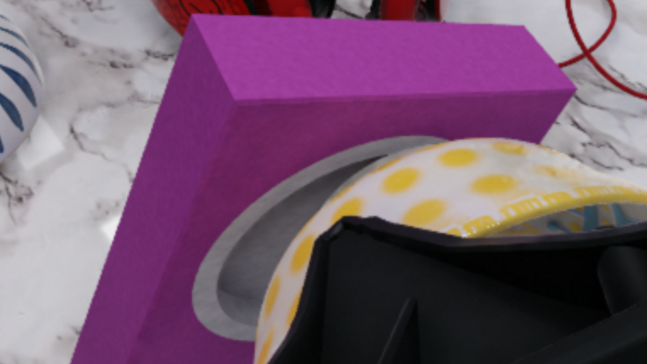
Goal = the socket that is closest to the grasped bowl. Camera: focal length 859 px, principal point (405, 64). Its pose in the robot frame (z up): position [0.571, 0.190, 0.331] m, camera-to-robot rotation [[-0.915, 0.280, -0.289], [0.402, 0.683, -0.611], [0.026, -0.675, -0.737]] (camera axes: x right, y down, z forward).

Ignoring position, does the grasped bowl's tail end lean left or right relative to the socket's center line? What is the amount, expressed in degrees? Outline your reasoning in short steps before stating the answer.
Leading end at (398, 213)
10 mm back along its center line: (412, 240)
If it were straight, that would be at (414, 240)
The difference has a component of 1.4 px left
At about 3.65 px/mm, that's 1.4 / 3.65 = 0.4 mm
Its tail end leans asin(0.4 / 10) = 2° that way, so its leading end points right
Answer: 2° left
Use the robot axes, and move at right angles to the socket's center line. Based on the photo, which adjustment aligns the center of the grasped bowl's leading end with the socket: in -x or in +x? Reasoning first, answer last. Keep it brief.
Move right ≈ -18.0 mm, along [-0.96, -0.06, 0.26]
Move away from the camera ≈ 10.1 mm, along [-0.26, -0.02, -0.97]
x: -18.0 × -0.96 + 10.1 × -0.26 = 14.7 mm
Answer: +x
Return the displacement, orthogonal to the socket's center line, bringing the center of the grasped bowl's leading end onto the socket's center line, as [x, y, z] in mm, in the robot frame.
[14.8, 1.0, -14.4]
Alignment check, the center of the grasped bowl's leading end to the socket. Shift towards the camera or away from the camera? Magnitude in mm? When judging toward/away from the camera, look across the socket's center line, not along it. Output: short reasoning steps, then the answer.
Leading end at (398, 213), socket at (344, 245)
Gap along the axis ≈ 5.3 mm
Pushed straight in, it lands at (389, 199)
Its miss has a component of 17.0 px towards the camera
Scale that way ≈ 1.68 px/mm
Offset = 17.0 / 1.68 = 10.1 mm
Answer: 10.1 mm away
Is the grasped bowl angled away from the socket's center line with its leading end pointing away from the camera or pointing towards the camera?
Away
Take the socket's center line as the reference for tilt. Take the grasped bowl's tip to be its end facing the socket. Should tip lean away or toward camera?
toward
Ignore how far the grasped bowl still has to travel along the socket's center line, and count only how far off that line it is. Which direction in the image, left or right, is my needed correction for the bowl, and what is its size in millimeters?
Left, 18.0 mm
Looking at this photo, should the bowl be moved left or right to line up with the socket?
It should be moved left.
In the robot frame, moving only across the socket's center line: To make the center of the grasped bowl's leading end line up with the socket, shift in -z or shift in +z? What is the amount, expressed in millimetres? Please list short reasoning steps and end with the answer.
Move right ≈ -18.0 mm, along [-0.96, -0.06, 0.26]
Move away from the camera ≈ 10.1 mm, along [-0.26, -0.02, -0.97]
z: -18.0 × 0.26 + 10.1 × -0.97 = -14.5 mm
Answer: 14.5 mm -z
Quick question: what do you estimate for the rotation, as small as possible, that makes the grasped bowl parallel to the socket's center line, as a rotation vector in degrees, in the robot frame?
[-5, 0, 4]
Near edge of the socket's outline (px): (304, 185)
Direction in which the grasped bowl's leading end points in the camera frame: [-0.41, -0.62, 0.67]
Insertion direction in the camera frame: [-0.46, -0.66, 0.59]
